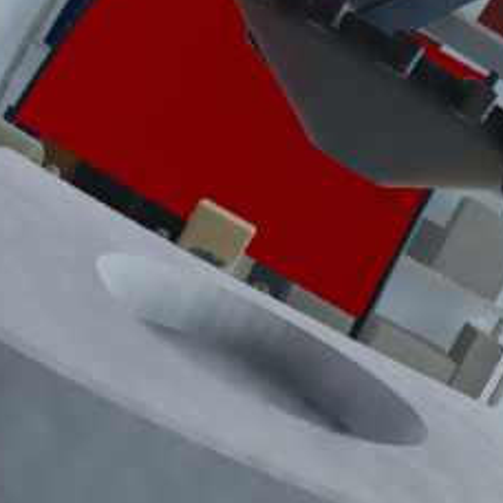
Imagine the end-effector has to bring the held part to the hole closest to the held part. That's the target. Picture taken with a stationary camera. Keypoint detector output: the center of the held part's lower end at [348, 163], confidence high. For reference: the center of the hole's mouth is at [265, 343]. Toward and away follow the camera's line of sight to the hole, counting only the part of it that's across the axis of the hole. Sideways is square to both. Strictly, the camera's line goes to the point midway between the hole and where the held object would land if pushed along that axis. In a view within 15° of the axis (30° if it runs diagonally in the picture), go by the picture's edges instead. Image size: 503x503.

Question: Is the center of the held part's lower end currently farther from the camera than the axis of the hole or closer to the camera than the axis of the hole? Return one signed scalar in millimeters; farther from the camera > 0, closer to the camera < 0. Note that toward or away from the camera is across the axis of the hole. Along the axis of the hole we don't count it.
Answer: 1.1

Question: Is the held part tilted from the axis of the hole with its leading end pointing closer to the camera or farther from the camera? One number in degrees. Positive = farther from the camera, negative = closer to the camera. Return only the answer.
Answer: 9

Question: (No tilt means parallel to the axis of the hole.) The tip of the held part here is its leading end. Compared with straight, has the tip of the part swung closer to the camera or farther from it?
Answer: farther
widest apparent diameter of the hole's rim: 374 px
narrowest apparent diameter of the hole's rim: 84 px
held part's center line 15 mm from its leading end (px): [412, 62]
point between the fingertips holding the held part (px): [373, 130]
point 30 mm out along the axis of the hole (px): [381, 133]
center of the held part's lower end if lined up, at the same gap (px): [360, 170]
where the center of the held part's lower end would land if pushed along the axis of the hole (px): [255, 336]
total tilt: 9 degrees
